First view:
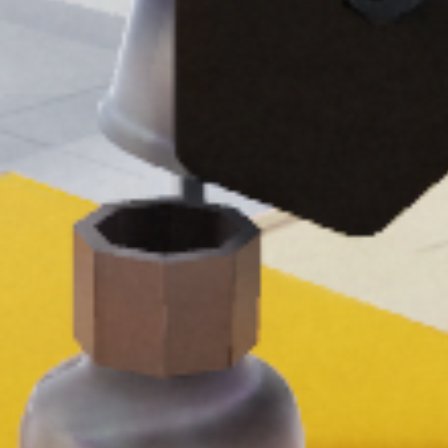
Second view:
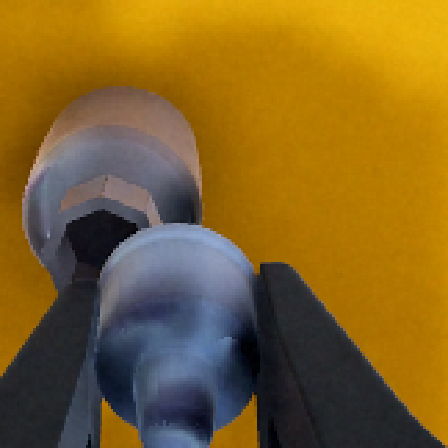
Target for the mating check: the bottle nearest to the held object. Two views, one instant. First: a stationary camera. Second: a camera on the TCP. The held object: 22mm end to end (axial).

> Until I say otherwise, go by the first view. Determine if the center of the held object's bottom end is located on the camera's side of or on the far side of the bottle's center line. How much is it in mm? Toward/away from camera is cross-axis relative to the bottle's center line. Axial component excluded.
8 mm to the far side
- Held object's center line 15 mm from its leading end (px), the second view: (178, 389)
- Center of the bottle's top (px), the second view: (102, 254)
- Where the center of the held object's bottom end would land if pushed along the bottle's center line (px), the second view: (180, 283)
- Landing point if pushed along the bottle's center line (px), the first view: (212, 188)
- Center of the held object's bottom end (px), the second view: (179, 294)
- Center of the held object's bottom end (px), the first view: (213, 147)
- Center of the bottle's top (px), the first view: (166, 227)
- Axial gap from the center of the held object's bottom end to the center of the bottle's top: 3 mm
